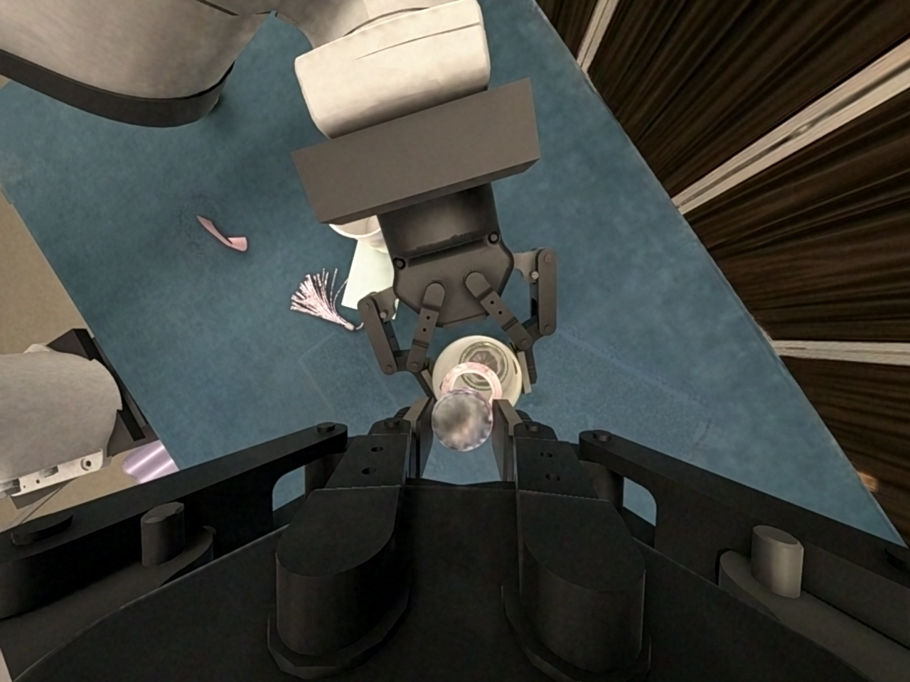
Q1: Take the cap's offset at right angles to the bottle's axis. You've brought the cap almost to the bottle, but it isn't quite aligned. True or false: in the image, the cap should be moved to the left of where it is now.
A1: False

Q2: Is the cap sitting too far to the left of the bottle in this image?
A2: Yes

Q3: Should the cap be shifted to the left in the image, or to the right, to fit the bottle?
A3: It should be shifted to the right.

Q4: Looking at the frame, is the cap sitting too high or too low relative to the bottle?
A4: Too low

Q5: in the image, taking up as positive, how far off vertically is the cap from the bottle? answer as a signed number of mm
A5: -9.3 mm
